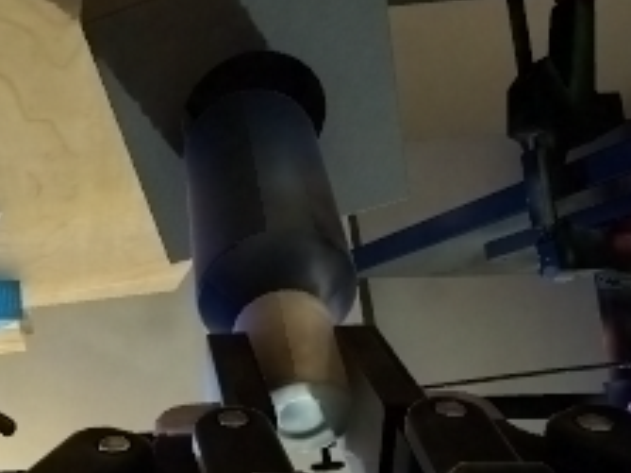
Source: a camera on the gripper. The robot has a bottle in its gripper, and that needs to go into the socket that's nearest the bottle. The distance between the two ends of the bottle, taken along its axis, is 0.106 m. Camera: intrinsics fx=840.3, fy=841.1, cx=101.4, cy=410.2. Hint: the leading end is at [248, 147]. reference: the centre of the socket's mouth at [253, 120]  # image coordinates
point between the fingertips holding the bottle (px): [287, 373]
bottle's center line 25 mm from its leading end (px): [259, 194]
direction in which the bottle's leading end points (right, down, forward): [0.01, -0.71, 0.70]
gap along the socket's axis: 3.0 mm
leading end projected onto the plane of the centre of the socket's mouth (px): [247, 141]
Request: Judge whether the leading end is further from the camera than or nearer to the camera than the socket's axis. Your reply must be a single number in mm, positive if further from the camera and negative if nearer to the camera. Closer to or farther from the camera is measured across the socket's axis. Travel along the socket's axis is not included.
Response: 5.9
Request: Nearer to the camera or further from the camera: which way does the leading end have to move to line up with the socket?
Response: nearer
